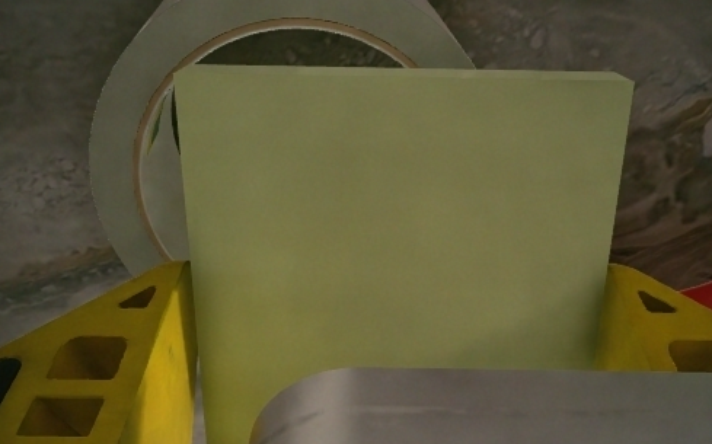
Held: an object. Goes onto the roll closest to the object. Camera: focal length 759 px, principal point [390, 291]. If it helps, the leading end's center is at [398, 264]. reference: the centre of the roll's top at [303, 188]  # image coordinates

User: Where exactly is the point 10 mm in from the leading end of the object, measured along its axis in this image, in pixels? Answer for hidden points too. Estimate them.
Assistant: [399, 284]
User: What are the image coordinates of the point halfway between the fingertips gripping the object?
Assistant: [398, 274]
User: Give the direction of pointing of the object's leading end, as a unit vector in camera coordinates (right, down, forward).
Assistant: [-0.02, -0.40, 0.91]
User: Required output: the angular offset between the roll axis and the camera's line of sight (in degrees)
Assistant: 23.9
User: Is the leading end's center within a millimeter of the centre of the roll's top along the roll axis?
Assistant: no
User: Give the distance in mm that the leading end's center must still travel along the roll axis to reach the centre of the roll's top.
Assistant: 41.1 mm
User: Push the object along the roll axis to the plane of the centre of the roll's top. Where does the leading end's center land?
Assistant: [379, 180]
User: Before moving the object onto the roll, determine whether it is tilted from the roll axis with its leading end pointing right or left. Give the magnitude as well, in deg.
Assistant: 4.2° right
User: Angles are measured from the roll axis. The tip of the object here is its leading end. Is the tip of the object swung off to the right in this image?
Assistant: Yes.
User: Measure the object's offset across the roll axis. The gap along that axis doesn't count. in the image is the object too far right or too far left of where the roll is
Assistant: too far right
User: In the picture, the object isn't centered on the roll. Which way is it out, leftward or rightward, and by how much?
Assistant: Rightward, 18.7 mm
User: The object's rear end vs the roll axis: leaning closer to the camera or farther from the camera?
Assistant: closer
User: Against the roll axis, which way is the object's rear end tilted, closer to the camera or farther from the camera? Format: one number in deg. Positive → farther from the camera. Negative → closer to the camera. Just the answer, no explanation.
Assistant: -8.2
